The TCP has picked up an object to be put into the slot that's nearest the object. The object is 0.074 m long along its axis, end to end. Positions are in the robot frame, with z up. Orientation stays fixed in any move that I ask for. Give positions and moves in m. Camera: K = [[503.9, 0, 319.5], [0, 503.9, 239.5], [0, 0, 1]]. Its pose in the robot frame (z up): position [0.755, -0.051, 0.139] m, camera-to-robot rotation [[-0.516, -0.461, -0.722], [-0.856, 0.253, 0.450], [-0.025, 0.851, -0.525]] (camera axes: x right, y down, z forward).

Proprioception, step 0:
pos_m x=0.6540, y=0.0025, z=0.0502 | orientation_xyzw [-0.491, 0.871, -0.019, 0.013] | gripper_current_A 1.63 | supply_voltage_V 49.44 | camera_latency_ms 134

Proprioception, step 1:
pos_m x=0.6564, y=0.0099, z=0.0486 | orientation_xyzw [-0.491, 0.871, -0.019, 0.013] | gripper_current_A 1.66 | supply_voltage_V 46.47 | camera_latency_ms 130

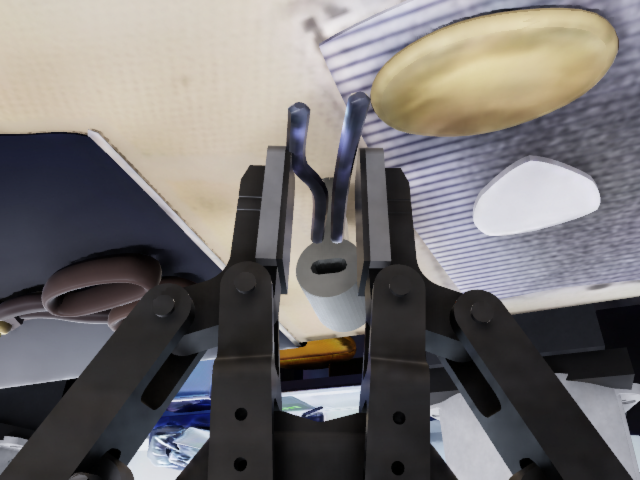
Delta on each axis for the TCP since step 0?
x=0.0024, y=0.0074, z=-0.0016
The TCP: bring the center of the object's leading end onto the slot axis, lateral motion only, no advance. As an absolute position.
x=0.6570, y=0.0117, z=0.0519
